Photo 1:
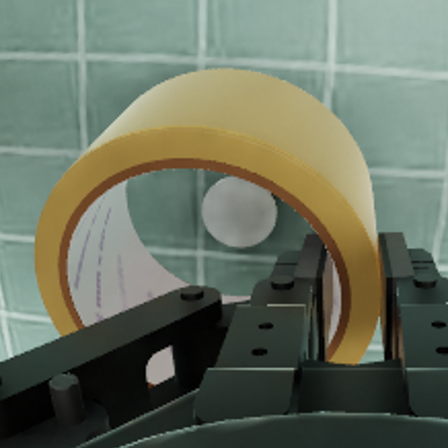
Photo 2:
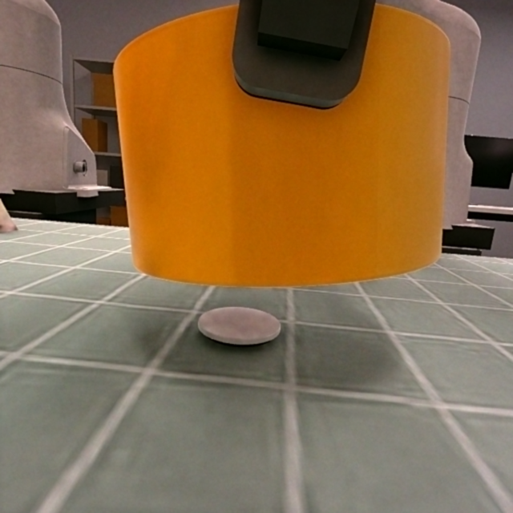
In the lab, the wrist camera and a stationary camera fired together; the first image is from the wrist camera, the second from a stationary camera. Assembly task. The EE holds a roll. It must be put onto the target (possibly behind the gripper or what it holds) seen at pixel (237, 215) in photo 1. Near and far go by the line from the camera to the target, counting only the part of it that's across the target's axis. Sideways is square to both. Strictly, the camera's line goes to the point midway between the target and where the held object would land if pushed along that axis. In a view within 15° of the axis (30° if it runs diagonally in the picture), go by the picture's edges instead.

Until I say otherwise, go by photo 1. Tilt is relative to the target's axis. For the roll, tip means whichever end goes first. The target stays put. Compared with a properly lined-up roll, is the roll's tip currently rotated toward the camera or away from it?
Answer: The tip is rotated 7° toward the camera.
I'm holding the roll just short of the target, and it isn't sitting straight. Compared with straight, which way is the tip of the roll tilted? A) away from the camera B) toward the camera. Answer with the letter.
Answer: B
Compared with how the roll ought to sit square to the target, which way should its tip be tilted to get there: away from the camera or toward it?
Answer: Away from the camera
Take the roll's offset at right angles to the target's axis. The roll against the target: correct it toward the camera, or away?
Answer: away
